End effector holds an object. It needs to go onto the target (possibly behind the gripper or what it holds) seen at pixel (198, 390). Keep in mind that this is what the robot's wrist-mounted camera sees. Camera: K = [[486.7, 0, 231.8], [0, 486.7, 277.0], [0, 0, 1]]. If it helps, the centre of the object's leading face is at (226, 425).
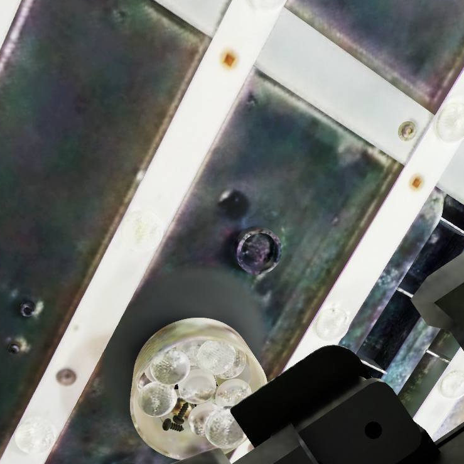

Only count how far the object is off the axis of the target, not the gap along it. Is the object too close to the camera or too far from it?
Too close
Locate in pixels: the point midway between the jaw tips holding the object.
(243, 444)
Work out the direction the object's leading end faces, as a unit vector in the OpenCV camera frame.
[-0.14, -0.20, 0.97]
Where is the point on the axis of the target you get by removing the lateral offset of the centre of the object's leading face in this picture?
(209, 437)
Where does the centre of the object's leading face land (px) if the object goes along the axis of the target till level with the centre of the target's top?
(213, 381)
